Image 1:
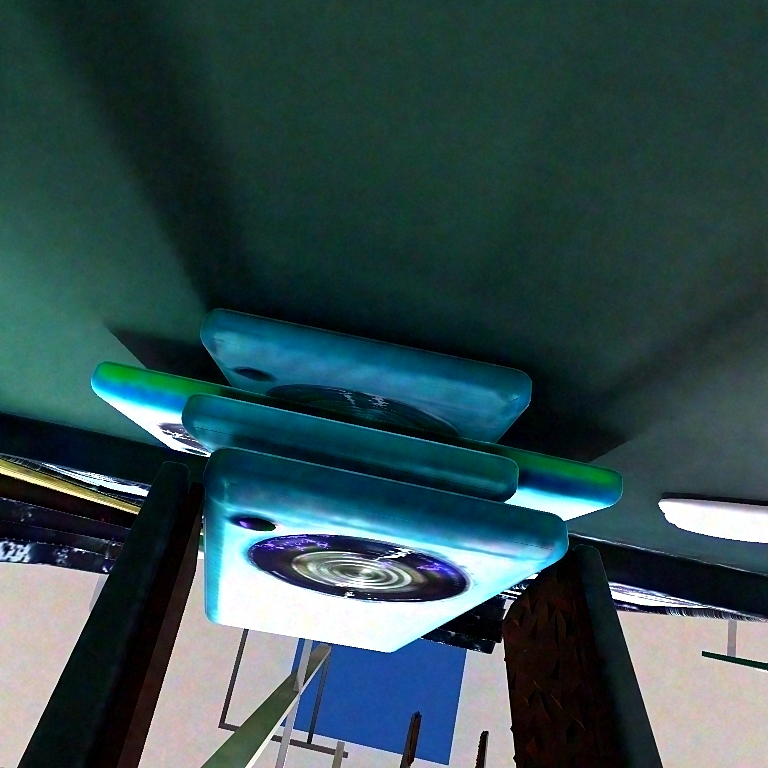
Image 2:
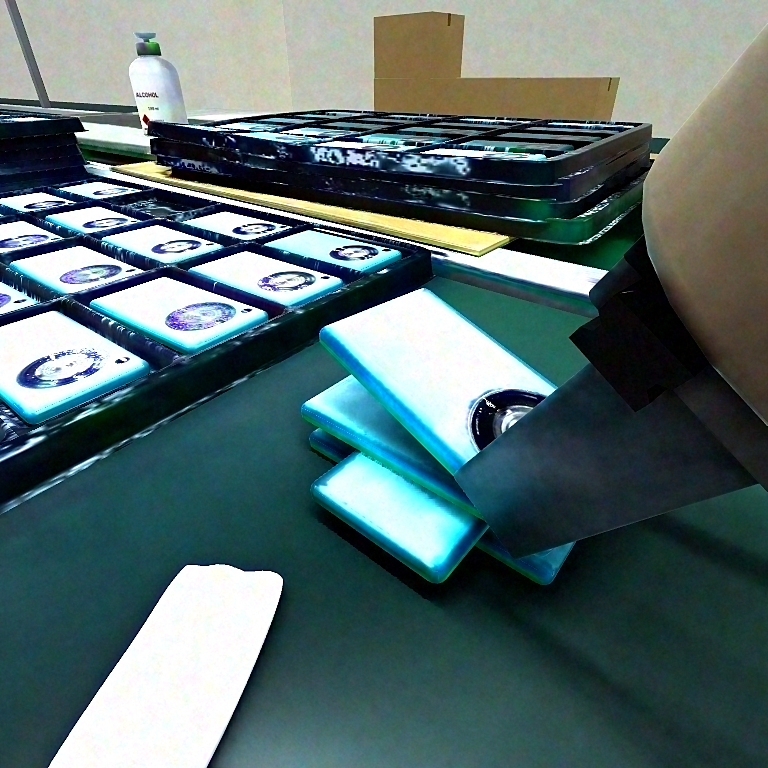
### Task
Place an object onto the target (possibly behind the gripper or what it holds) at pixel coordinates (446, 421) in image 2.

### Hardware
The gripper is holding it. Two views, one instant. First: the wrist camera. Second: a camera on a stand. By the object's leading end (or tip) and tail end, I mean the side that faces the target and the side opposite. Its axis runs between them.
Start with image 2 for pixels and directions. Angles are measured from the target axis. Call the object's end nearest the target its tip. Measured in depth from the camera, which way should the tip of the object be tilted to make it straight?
Toward the camera
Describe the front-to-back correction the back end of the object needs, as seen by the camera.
Leaning away from the camera
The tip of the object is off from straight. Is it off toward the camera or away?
away
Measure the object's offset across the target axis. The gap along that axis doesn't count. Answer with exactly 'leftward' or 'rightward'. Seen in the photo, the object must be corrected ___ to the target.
leftward
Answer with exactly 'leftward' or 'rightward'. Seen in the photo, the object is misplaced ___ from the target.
rightward
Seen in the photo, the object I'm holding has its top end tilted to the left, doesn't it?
No
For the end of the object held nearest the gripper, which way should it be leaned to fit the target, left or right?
left
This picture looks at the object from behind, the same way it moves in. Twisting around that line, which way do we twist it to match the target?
Counterclockwise.
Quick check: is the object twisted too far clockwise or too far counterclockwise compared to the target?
clockwise
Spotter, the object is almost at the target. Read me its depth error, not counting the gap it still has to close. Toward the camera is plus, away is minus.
+4 mm
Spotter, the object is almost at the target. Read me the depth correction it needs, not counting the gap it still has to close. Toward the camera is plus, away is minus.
-4 mm
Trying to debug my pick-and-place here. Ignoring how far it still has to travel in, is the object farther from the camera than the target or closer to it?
Closer
